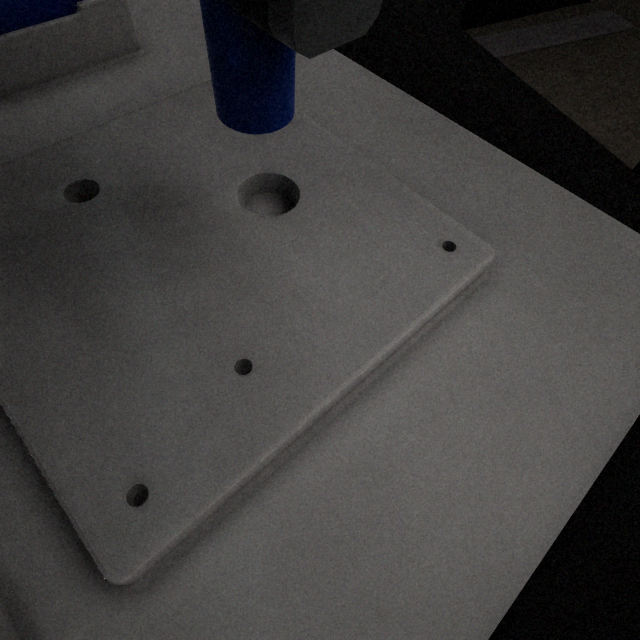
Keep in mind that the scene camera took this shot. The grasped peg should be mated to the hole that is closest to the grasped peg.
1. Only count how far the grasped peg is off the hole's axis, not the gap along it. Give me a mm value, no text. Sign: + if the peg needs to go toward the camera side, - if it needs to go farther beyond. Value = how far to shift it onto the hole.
-8.3
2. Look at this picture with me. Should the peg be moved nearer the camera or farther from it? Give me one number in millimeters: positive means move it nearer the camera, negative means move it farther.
-8.3 mm
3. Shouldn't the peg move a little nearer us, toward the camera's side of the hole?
No
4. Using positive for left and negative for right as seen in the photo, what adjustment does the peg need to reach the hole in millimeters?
-1.7 mm
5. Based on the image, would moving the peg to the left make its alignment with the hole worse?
Yes
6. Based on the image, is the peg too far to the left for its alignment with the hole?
Yes
